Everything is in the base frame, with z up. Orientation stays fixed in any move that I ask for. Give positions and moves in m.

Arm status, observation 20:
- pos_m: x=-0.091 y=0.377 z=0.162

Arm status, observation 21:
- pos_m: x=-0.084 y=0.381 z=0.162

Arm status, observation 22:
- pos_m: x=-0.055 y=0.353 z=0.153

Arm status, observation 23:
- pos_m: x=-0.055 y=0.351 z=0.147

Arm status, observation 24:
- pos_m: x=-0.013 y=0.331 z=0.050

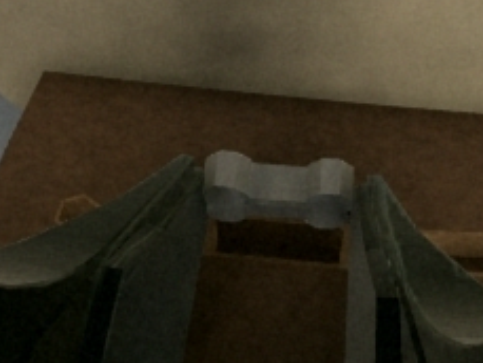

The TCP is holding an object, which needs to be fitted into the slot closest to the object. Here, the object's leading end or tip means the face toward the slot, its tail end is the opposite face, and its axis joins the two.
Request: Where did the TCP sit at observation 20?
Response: x=-0.091 y=0.377 z=0.162
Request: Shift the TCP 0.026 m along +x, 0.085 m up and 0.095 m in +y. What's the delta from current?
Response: x=0.026 y=0.095 z=0.085
